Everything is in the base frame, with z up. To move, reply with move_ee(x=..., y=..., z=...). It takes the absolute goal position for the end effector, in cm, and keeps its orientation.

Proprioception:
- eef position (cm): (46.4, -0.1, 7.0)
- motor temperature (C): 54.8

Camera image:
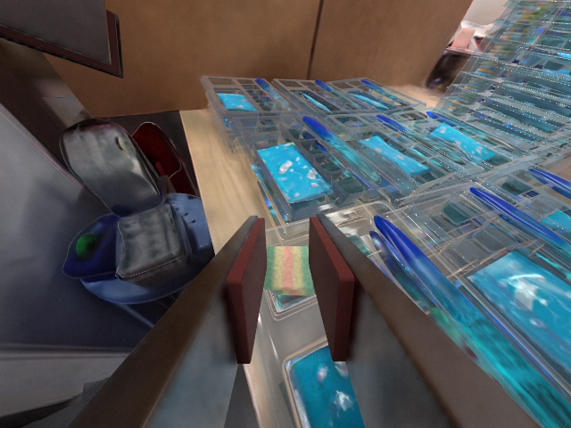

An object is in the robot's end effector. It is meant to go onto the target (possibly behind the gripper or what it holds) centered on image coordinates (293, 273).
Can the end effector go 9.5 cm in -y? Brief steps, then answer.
Now at (46.4, -0.1, 7.0)
Move by (0.0, -9.5, 0.0)
x: 46.4 + 0.0 = 46.4
y: -0.1 - 9.5 = -9.6
z: 7.0 + 0.0 = 7.0
So: move_ee(x=46.4, y=-9.6, z=7.0)
